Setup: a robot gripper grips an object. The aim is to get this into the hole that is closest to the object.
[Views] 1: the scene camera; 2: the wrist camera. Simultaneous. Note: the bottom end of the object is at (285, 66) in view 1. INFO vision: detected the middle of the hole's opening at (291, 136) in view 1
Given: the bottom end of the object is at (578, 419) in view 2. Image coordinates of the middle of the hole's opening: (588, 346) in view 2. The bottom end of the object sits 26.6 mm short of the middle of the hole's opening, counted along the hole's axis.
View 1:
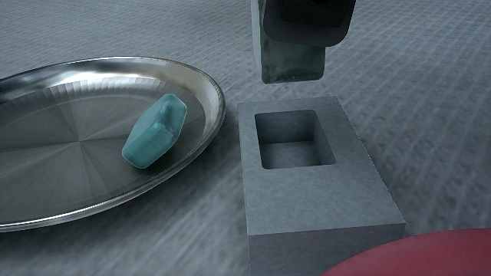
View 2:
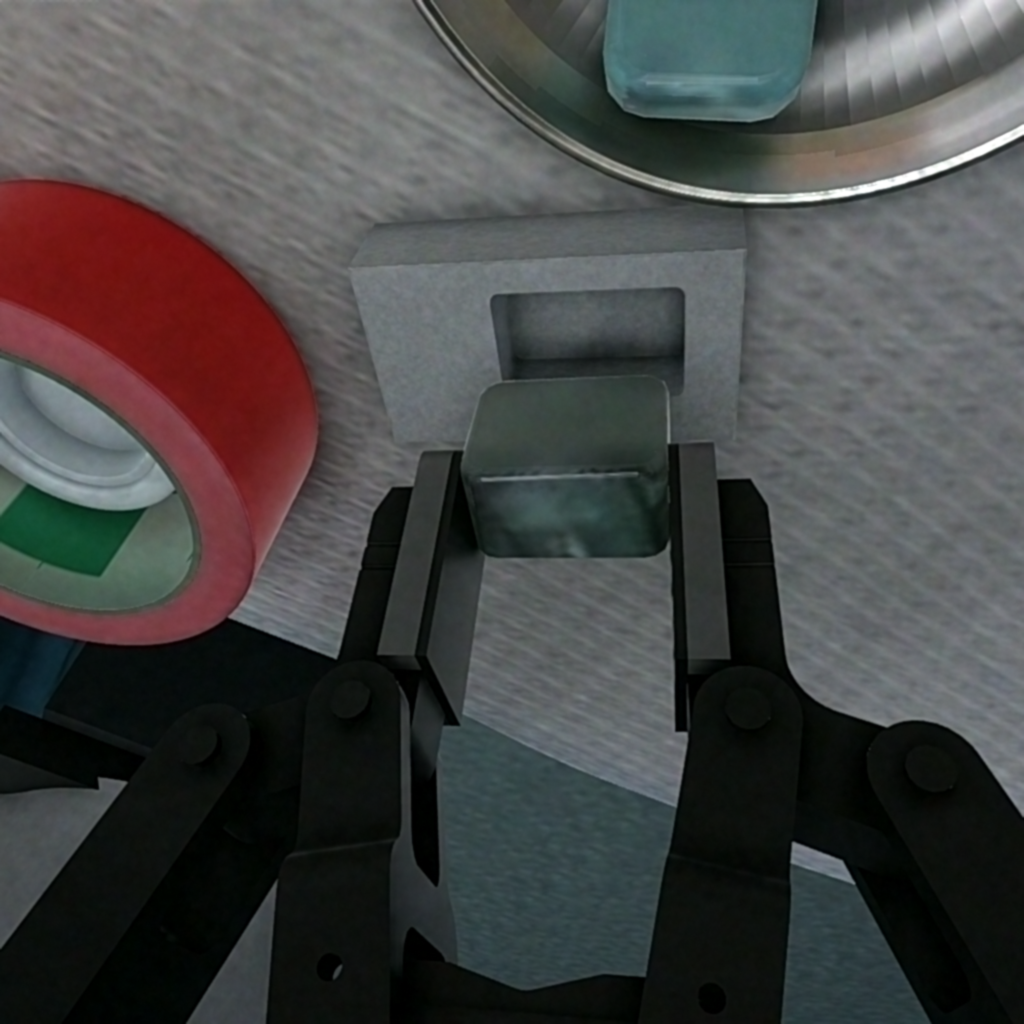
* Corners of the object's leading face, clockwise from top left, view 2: (487, 378), (661, 370), (665, 459), (504, 463)
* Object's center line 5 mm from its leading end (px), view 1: (285, 51)
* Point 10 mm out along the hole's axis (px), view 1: (291, 111)
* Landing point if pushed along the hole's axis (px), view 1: (285, 135)
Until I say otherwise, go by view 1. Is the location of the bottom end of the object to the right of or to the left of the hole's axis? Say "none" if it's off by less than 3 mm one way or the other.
none
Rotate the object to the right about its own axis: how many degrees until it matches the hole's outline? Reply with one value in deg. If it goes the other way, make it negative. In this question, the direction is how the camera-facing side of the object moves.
-1
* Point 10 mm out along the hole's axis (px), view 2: (584, 375)
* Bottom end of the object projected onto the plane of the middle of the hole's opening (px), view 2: (591, 337)
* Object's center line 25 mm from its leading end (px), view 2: (564, 518)
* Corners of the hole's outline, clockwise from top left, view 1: (254, 113), (314, 109), (337, 164), (262, 169)
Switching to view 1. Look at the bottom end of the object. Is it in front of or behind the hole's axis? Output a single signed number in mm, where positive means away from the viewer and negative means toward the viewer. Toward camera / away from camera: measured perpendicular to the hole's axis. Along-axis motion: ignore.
0
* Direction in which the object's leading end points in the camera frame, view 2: [0.14, -0.67, 0.73]
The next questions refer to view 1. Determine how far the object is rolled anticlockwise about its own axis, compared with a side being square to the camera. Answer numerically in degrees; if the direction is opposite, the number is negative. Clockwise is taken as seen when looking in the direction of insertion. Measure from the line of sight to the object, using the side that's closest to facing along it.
9
